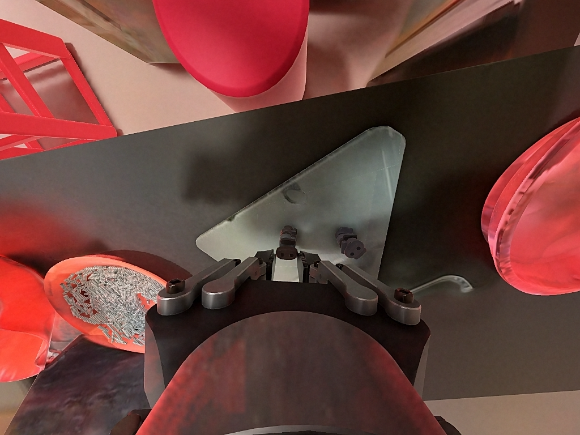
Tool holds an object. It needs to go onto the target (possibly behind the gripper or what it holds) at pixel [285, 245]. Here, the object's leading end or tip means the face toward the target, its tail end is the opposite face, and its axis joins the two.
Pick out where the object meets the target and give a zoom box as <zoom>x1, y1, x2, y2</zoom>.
<zoom>240, 200, 340, 300</zoom>
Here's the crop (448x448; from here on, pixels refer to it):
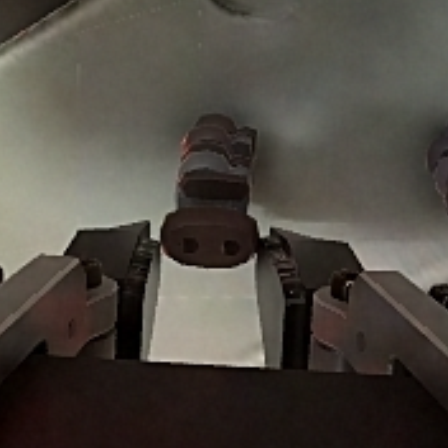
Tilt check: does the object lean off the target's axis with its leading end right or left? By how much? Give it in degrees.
left, 1°
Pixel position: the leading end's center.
(210,226)
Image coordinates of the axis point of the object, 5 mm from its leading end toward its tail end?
(209,240)
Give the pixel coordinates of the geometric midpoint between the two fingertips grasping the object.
(209,237)
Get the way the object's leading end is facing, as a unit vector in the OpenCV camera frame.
[-0.01, -0.44, 0.90]
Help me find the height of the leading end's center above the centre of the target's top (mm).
9.6 mm
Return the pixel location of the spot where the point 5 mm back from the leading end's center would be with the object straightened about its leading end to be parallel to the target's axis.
(209,240)
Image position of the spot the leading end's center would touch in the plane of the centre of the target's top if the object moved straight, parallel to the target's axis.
(210,203)
